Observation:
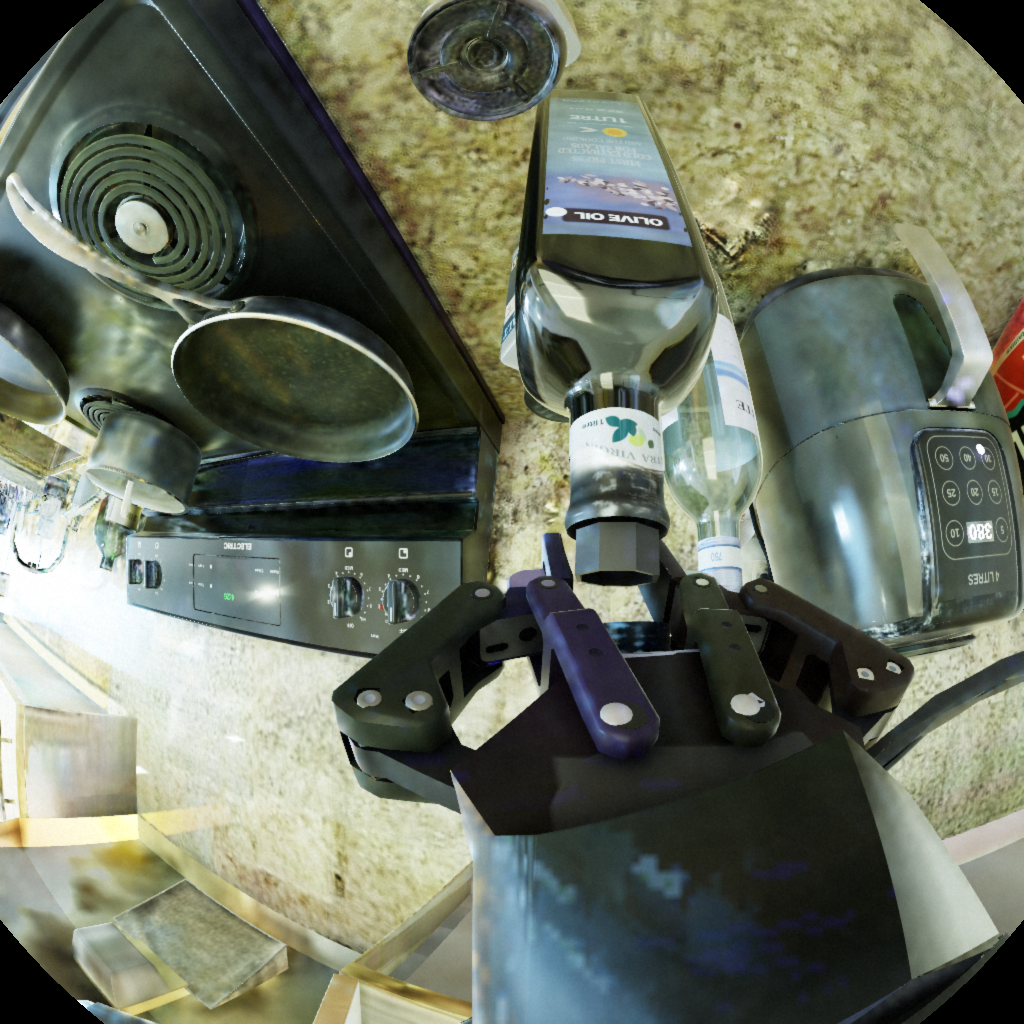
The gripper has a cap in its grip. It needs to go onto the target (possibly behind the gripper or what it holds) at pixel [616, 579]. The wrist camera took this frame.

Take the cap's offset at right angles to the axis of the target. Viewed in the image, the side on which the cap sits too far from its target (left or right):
Right

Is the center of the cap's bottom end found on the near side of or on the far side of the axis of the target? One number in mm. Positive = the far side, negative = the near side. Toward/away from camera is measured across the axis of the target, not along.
+5.3

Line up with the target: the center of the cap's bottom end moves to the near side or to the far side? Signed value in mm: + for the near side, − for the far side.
+5.3

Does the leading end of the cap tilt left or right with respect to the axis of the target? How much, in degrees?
left, 3 degrees

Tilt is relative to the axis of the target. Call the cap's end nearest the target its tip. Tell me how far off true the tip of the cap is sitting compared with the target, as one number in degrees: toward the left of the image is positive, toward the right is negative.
3°

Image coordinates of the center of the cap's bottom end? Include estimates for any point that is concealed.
(618, 628)

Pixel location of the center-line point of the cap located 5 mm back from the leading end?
(618, 644)

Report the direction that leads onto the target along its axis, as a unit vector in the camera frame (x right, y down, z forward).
[0.08, -0.94, 0.34]

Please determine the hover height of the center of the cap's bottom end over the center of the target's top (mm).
14.5 mm

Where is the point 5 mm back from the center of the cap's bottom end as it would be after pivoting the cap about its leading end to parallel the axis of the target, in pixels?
(617, 644)

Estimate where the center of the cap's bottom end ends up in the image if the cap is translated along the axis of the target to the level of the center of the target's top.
(619, 582)
